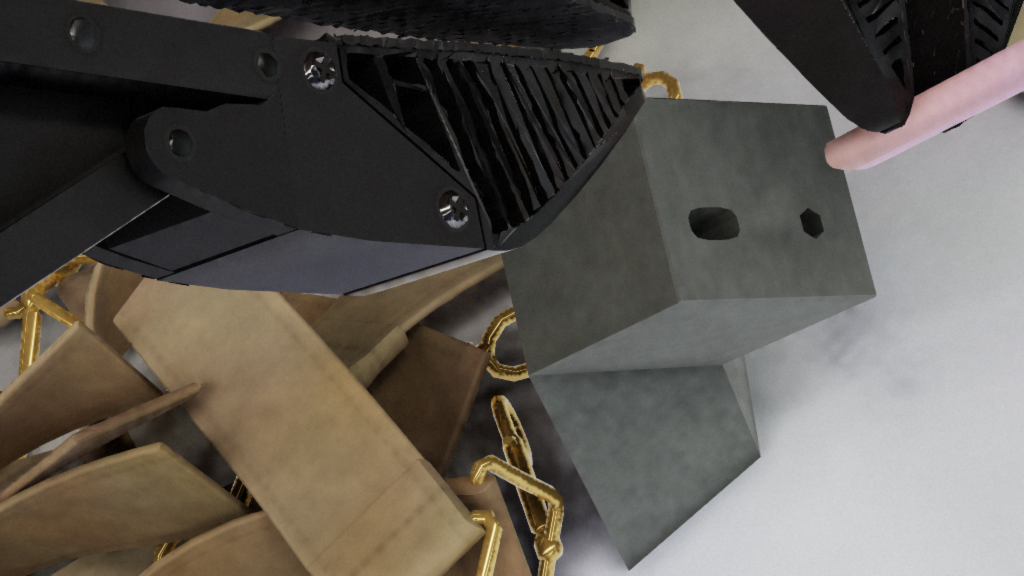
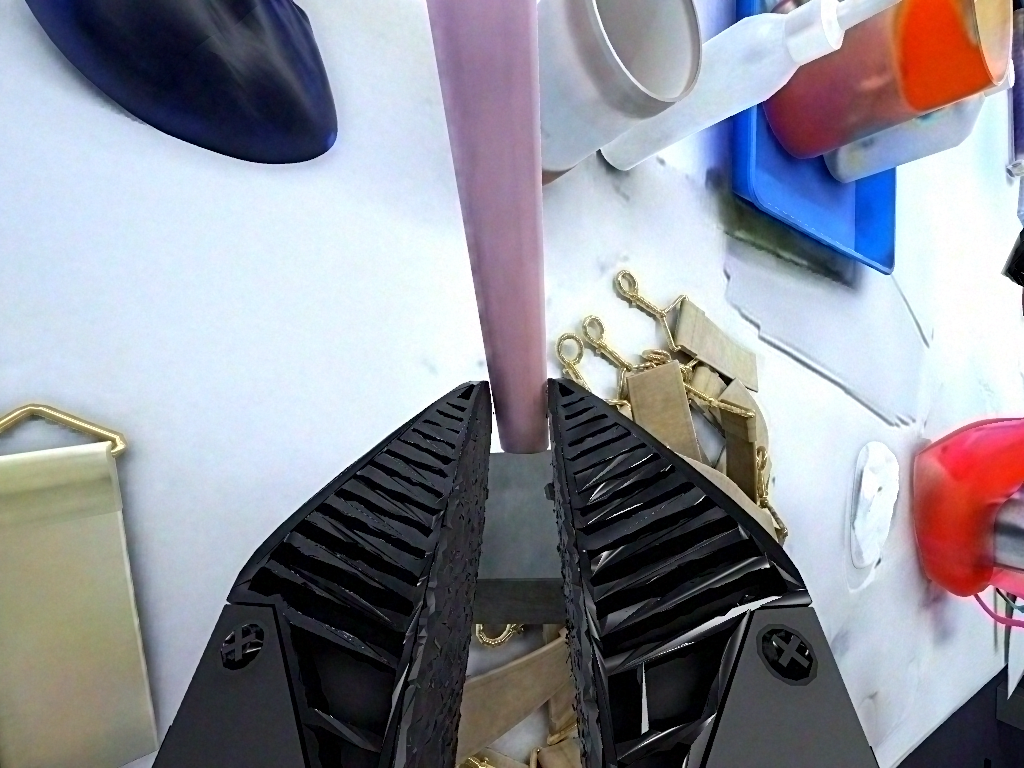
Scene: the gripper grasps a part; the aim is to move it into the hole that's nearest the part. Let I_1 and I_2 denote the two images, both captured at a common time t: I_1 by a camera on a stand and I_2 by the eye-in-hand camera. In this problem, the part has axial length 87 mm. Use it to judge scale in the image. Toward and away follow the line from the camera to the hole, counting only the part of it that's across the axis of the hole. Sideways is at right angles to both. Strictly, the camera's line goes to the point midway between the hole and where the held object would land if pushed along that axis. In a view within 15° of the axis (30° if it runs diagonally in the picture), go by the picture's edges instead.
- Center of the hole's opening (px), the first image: (714, 223)
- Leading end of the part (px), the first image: (844, 157)
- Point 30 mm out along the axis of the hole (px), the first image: (825, 166)
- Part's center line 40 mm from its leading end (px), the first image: (998, 78)
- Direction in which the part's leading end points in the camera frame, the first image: [-0.52, 0.29, 0.80]
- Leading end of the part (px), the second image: (525, 447)
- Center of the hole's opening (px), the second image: (564, 490)
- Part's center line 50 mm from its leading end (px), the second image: (508, 273)
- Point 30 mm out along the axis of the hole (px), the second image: (555, 432)
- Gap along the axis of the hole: 27.9 mm
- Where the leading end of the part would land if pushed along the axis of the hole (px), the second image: (538, 499)
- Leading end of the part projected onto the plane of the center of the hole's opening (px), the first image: (741, 210)
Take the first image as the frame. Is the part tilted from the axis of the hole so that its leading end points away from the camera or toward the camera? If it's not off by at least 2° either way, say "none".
Away
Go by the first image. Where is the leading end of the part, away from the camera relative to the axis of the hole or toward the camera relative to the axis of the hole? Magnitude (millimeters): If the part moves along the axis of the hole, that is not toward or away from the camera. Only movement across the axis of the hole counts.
Away, 8.3 mm
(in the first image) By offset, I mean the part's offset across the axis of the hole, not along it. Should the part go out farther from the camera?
No
